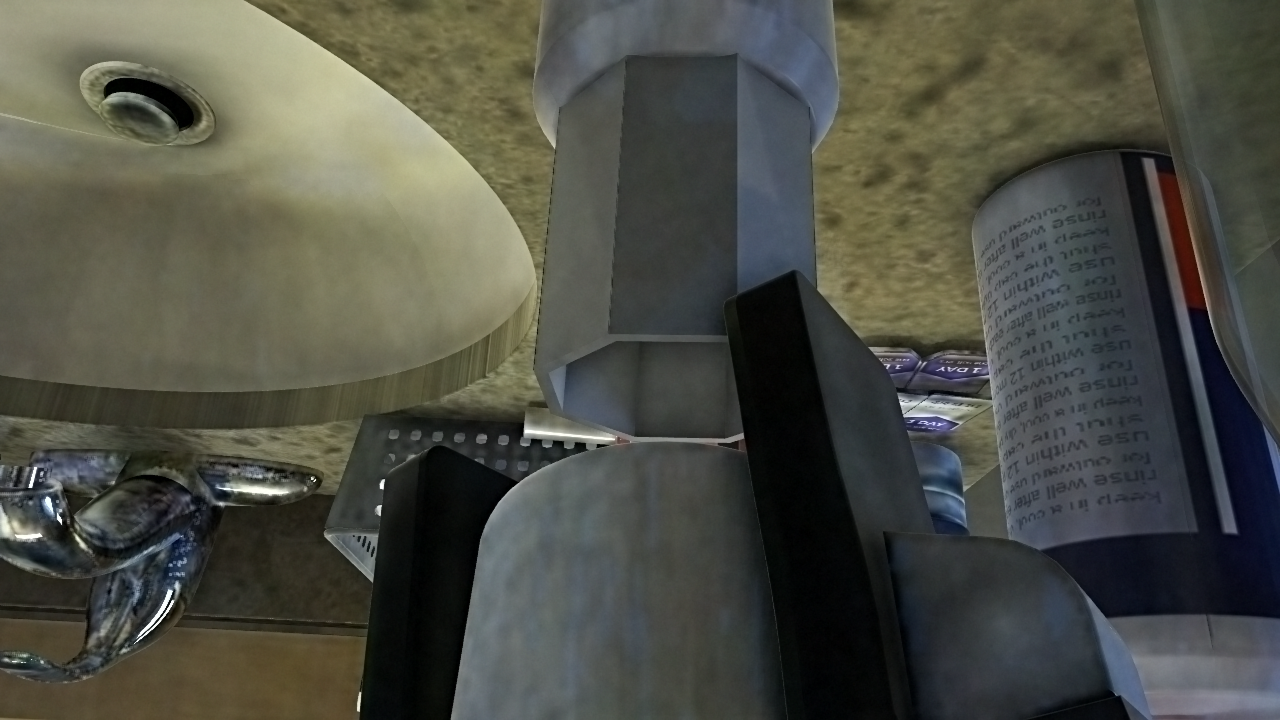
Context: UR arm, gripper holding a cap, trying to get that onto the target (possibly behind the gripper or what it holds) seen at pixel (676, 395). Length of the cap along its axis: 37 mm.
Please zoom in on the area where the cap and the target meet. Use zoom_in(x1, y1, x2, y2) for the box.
zoom_in(340, 100, 960, 720)
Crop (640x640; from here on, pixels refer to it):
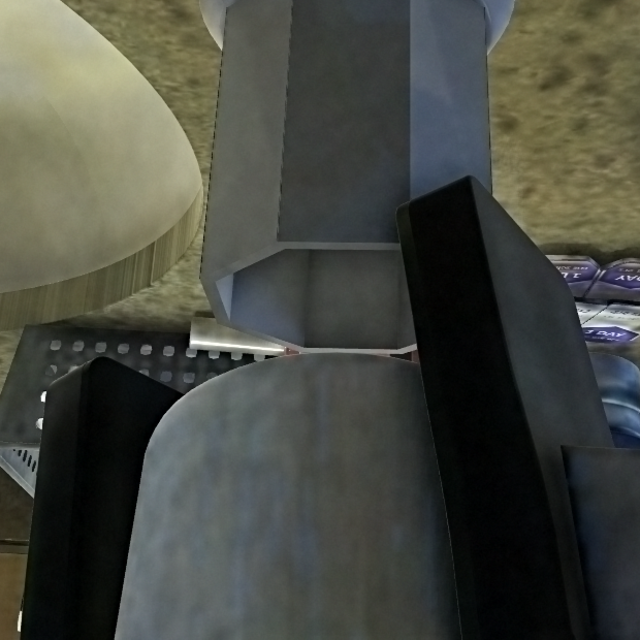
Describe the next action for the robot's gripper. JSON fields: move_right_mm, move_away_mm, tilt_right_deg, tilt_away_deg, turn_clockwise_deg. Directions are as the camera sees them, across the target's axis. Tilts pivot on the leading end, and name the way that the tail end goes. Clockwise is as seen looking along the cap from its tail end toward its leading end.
{"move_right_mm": 0.5, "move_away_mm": -0.2, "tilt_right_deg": 0, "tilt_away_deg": 21, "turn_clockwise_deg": 0}
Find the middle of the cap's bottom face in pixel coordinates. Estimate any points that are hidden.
(337, 461)
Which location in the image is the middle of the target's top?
(347, 304)
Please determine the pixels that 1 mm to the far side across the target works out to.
3.9
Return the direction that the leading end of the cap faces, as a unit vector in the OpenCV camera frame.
[0.05, -0.70, 0.71]
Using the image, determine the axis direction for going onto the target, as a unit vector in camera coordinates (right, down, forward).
[0.04, -0.91, 0.42]
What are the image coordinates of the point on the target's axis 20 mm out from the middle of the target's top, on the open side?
(341, 507)
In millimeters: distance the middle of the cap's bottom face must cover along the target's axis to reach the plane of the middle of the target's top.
15.8 mm
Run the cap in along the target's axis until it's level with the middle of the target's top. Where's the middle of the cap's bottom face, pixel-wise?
(342, 305)
